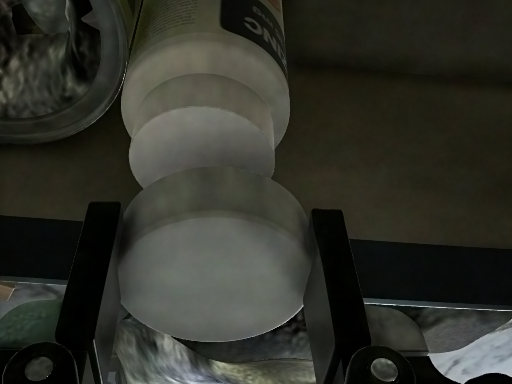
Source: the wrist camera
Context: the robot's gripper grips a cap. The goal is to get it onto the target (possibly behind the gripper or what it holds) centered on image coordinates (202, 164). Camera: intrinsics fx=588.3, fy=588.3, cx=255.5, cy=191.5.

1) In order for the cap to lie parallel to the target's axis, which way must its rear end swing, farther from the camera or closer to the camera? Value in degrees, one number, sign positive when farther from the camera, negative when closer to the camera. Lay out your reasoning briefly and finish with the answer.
If it were straight, the cap would be seen about 51° from end-on
It's seen about 46° from end-on
Its rear end leans 51 - 46 = 5° closer to the camera, so its leading end points farther from the camera
Answer: 5
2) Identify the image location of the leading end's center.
[215, 237]
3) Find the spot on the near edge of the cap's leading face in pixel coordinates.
[220, 165]
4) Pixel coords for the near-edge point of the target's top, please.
[204, 105]
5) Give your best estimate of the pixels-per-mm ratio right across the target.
3.6
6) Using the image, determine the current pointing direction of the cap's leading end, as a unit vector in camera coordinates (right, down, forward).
[-0.04, -0.67, 0.74]
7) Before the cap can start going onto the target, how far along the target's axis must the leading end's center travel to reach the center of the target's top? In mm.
26.0 mm
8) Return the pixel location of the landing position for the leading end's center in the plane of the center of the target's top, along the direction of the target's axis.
[218, 165]
